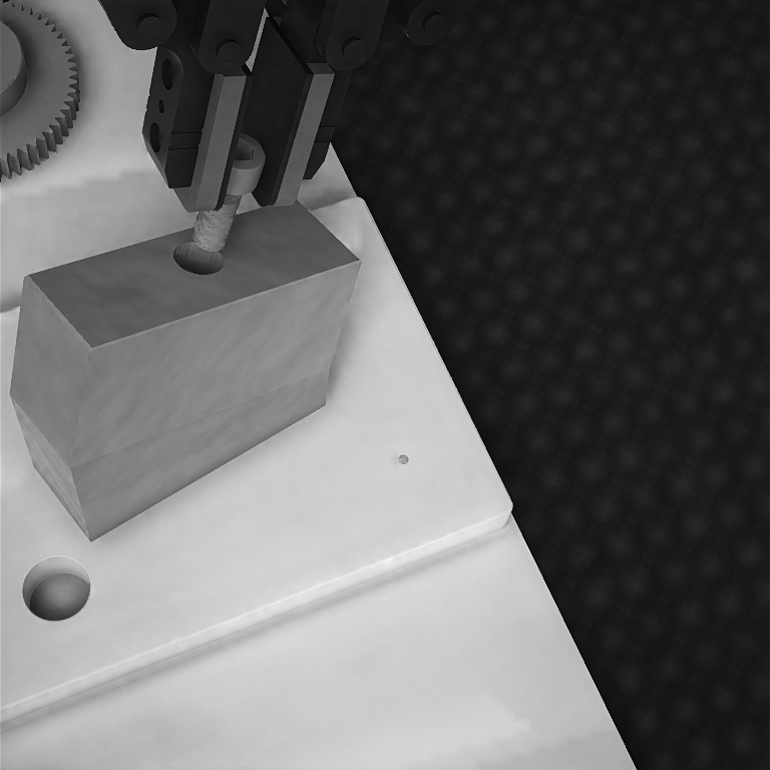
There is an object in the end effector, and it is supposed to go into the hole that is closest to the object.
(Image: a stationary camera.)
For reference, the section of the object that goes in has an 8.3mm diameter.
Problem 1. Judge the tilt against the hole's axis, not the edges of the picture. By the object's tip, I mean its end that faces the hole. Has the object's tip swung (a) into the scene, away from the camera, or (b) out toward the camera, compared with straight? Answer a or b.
a

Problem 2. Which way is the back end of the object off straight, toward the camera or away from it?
Toward the camera, by 6°.

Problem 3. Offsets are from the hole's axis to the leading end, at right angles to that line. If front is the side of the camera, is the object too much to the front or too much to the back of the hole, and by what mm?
Too much to the back, 4 mm.

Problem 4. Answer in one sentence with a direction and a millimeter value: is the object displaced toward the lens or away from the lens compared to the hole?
It is displaced 4 mm away from the lens.

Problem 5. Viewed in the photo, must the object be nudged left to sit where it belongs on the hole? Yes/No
Yes

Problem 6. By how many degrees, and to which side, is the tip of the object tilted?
4° to the left
